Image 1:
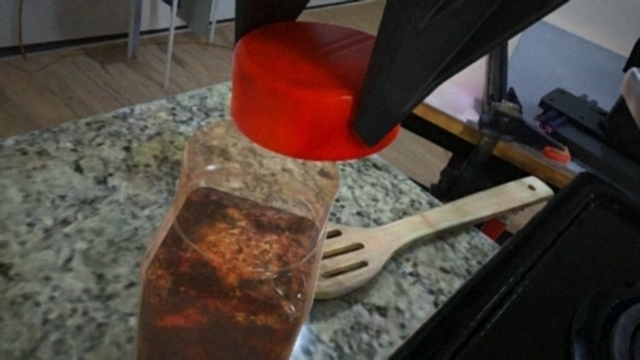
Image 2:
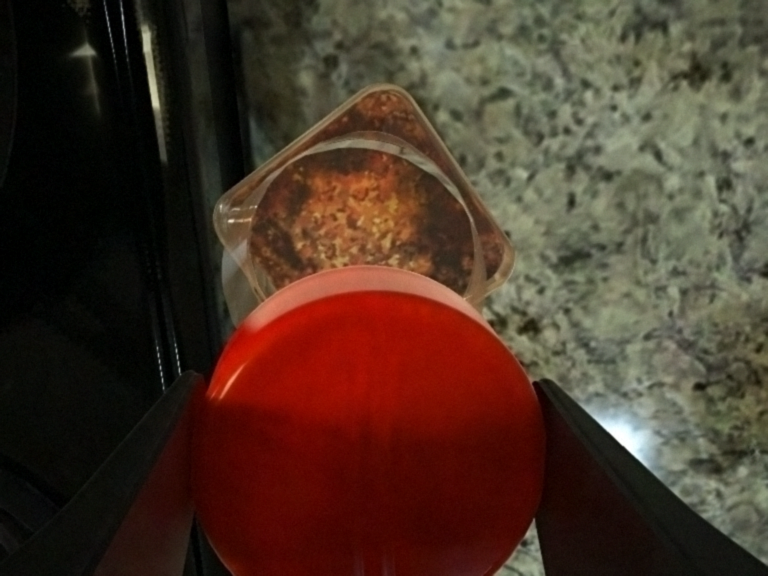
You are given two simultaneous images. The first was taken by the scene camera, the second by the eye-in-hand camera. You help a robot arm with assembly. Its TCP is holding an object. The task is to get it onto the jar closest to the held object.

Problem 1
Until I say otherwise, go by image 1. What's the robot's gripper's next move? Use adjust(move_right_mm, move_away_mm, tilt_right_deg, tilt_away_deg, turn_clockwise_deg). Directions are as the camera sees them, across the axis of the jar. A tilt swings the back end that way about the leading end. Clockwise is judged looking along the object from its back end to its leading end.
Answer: adjust(-11.6, -19.5, 10, -1, 0)
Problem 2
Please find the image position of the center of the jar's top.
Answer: [264, 162]
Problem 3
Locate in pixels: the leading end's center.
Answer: [315, 113]
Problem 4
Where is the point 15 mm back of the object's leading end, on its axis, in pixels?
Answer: [320, 73]
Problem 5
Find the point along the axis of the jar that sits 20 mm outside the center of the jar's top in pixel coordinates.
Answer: [278, 110]
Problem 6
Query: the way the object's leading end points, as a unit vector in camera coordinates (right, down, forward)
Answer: [-0.11, 0.80, 0.59]
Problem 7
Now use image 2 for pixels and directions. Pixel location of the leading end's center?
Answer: [364, 417]
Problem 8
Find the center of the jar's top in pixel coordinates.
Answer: [353, 283]
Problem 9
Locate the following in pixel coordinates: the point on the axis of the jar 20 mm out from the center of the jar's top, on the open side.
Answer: [342, 317]
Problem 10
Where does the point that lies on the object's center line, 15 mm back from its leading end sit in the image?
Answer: [370, 452]
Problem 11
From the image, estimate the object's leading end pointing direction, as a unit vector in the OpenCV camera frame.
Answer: [-0.10, -0.19, 0.98]
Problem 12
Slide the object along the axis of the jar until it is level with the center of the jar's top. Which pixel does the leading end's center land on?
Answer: [368, 390]
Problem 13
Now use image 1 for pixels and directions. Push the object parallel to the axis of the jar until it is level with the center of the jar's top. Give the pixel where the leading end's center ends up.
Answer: [307, 140]
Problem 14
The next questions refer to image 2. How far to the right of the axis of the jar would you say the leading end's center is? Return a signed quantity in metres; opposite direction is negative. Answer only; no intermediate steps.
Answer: 0.0074
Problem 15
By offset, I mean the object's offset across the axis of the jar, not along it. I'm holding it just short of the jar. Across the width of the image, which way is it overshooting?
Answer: To the right.
